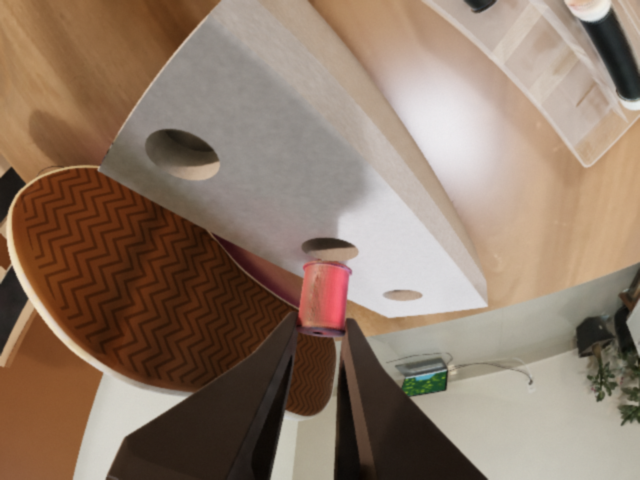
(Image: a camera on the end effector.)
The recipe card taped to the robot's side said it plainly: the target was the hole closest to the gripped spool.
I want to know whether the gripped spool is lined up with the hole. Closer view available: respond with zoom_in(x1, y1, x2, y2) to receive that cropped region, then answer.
zoom_in(250, 220, 390, 360)
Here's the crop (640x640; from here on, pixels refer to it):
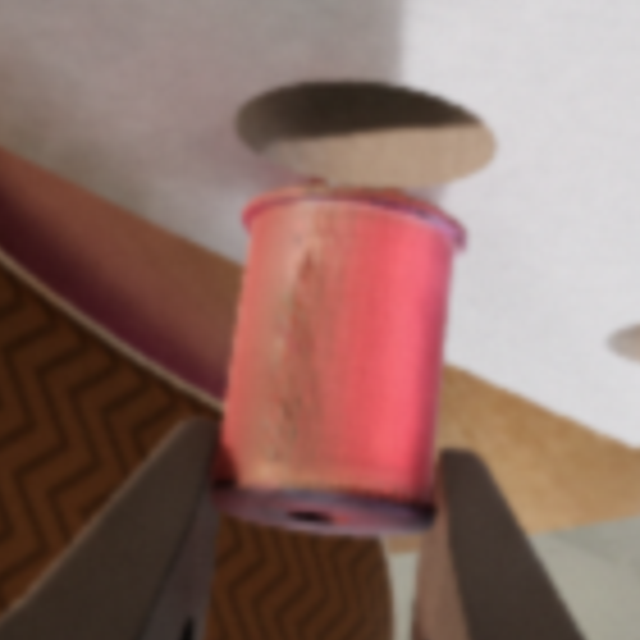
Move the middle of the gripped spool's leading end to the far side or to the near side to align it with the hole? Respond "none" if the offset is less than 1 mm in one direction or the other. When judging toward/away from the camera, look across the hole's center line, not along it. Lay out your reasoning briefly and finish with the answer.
Leading end at (355, 221), hole at (365, 139)
Gap along the axis ≈ 3.9 mm
Pushed straight in, it lands at (360, 176)
Its miss has a component of 37.9 px to the far side
Scale that way ≈ 5.03 px/mm
Offset = 37.9 / 5.03 = 7.5 mm
So: near side
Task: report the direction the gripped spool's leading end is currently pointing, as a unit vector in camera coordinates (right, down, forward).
[0.12, -0.90, 0.42]
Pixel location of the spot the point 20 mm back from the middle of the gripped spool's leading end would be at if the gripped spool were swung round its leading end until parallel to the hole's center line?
(328, 467)
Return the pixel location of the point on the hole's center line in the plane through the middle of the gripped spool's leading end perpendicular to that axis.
(360, 185)
